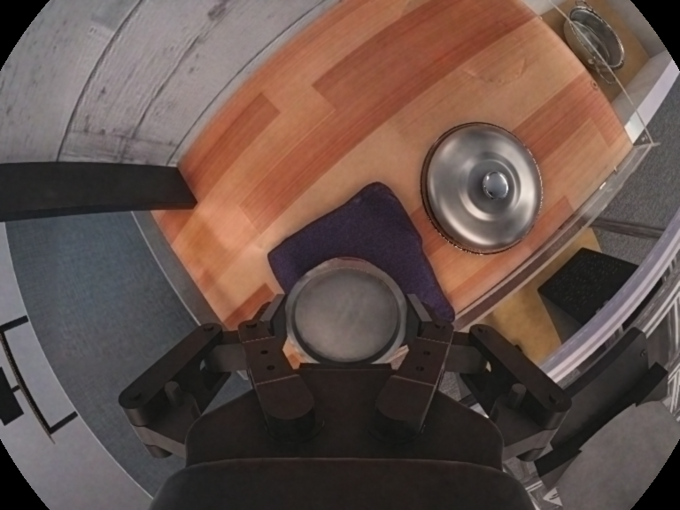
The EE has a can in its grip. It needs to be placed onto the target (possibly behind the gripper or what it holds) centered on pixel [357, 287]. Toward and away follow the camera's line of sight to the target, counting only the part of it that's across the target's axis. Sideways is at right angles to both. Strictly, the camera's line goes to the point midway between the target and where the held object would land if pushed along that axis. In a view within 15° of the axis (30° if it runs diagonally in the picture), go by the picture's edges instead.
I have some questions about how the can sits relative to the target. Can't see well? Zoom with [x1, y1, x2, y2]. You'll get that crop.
[170, 150, 490, 470]
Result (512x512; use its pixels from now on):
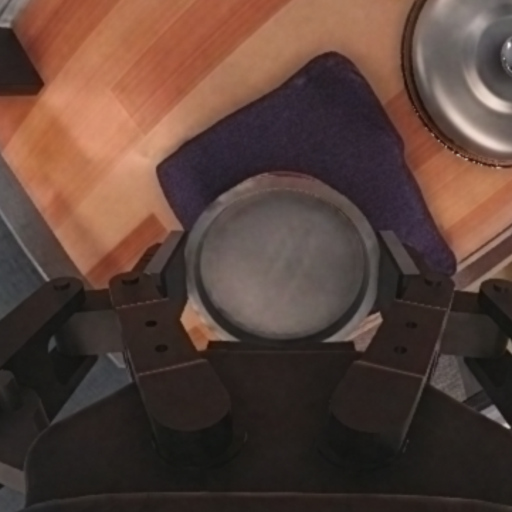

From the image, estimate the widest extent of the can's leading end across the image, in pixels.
151 px

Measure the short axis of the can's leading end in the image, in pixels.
142 px

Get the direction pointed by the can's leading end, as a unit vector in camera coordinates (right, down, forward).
[0.03, -0.14, 0.99]

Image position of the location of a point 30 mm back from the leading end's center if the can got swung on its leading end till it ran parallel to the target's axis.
(264, 277)

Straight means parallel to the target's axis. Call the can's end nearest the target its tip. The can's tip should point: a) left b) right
b

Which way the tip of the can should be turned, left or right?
It should be turned to the right.

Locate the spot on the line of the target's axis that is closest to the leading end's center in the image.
(295, 228)

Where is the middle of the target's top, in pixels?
(299, 220)

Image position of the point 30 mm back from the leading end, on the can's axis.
(281, 274)

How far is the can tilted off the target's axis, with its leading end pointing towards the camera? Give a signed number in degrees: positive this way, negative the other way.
-7

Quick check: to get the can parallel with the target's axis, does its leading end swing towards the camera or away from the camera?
towards

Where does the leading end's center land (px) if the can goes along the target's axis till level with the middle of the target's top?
(287, 237)

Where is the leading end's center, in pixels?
(282, 246)

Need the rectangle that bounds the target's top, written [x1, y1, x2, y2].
[143, 41, 462, 357]

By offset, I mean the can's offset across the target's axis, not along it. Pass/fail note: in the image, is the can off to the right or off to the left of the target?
Off to the left

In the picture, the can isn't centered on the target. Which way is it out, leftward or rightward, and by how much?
Leftward, 1 mm

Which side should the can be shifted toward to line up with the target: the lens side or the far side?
the lens side

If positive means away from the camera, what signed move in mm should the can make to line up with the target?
-10 mm

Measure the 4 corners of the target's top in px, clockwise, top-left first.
(143, 158), (347, 41), (462, 280), (259, 357)

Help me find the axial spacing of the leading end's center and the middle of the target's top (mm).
10 mm
